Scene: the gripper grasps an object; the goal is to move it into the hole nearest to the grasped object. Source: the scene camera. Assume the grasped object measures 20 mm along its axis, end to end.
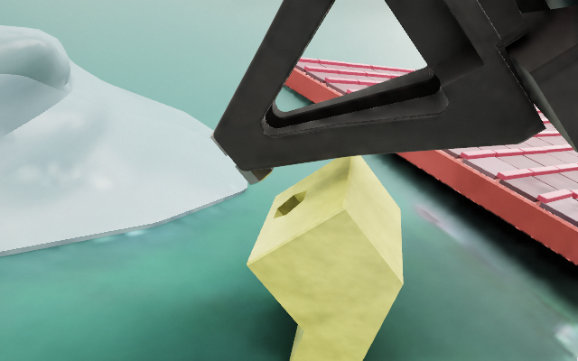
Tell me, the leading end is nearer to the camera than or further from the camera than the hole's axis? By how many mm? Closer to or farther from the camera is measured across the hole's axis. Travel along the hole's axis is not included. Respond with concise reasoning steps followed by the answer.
Leading end at [264, 175], hole at [290, 204]
Gap along the axis ≈ 11.4 mm
Pushed straight in, it lands at [286, 203]
Its miss has a component of 2.4 px further from the camera
Scale that way ≈ 0.9 px/mm
Offset = 2.4 / 0.9 = 2.7 mm
Answer: further, 2.7 mm

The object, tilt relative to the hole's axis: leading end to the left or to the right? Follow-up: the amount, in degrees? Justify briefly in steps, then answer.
Leading end at [264, 175]
10 mm back along its center line: [243, 150]
If it were straight, that would be at [243, 150]
The difference has a component of 0.4 px to the left
At about 3.34 px/mm, that's 0.4 / 3.34 = 0.1 mm
Its rear end leans asin(0.1 / 10) = 1° that way, so its leading end points to the right
Answer: right, 1°

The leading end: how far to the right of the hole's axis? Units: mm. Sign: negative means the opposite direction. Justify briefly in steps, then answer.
Leading end at [264, 175], hole at [290, 204]
Gap along the axis ≈ 11.4 mm
Pushed straight in, it lands at [286, 203]
Its miss has a component of 2.1 px to the left
Scale that way ≈ 3.26 px/mm
Offset = 2.1 / 3.26 = 0.6 mm
Answer: -0.6

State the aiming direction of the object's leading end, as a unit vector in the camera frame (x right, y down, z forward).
[0.61, 0.75, 0.25]

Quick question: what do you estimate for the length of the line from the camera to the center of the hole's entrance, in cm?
15.7 cm
